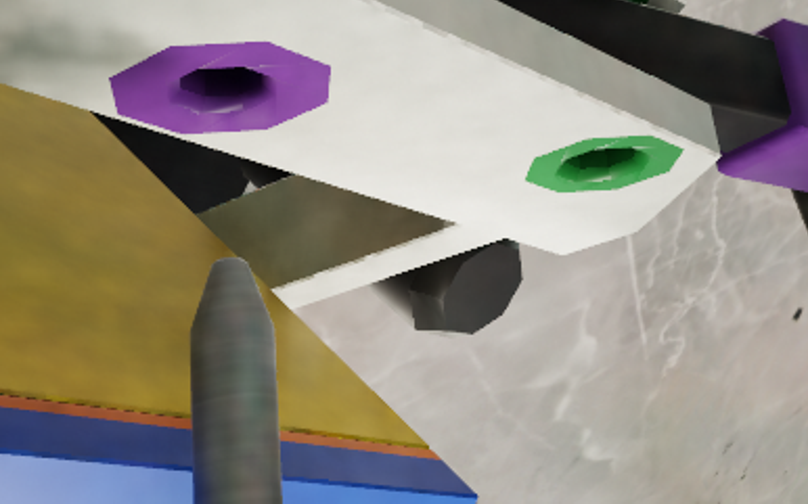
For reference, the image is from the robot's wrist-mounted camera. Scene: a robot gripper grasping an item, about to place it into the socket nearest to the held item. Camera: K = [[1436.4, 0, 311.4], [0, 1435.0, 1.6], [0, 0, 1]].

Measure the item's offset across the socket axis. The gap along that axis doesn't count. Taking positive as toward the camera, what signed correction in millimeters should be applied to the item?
-3 mm
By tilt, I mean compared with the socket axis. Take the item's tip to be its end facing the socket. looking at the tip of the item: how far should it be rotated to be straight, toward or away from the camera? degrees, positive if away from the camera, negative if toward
+4°
